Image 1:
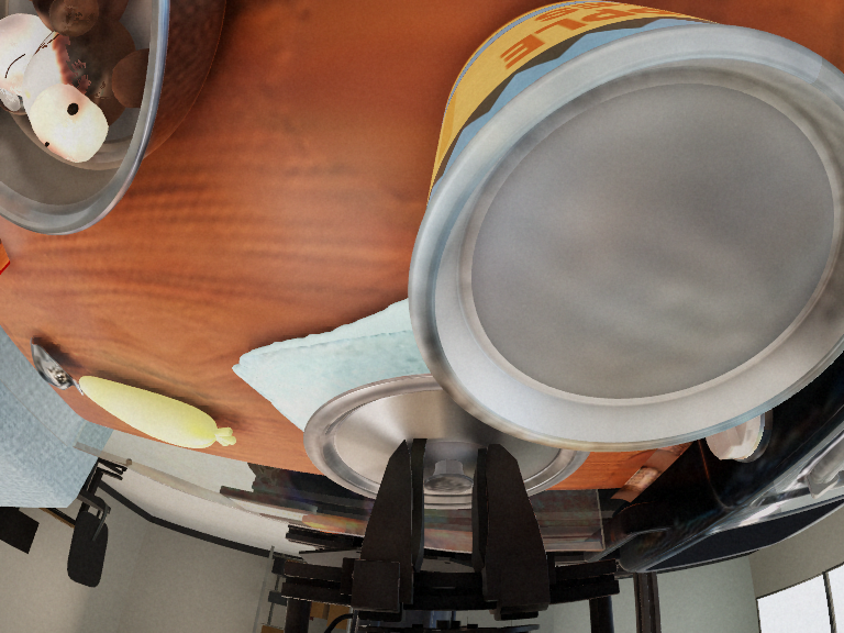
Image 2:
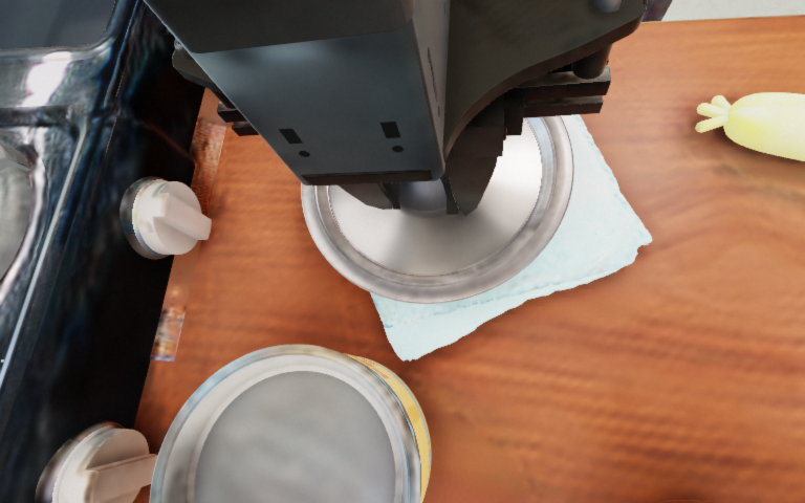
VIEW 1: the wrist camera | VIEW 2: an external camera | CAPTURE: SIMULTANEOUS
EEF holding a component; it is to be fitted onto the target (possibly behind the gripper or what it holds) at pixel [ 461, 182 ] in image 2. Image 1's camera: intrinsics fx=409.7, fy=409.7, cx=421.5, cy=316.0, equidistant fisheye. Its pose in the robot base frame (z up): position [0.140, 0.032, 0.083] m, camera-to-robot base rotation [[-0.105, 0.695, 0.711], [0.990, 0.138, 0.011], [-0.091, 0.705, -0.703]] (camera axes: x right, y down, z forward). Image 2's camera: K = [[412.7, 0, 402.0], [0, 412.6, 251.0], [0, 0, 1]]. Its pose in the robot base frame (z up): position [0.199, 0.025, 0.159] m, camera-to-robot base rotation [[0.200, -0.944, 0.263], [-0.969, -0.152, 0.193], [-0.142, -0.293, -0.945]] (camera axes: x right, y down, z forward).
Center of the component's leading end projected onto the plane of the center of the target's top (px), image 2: (432, 187)
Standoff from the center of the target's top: 0.0128 m
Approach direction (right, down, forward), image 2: [0.14, 0.29, 0.95]
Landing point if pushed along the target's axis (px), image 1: (450, 422)
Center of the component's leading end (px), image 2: (429, 172)
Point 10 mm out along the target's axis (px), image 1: (416, 447)
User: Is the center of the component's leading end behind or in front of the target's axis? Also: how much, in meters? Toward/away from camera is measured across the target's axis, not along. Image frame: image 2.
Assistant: In front, 0.0006 m
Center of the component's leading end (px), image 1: (448, 453)
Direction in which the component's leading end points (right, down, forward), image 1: [0.03, -0.70, 0.72]
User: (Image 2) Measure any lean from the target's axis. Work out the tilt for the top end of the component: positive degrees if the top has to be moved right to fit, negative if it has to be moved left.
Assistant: +3.3°
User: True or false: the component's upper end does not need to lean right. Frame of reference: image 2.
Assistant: false
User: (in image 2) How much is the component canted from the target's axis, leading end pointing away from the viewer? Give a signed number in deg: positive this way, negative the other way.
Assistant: 0.5
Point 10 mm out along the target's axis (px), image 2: (461, 170)
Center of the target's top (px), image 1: (419, 423)
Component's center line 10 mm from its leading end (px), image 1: (448, 479)
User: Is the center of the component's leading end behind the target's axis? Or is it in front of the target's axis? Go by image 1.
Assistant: In front
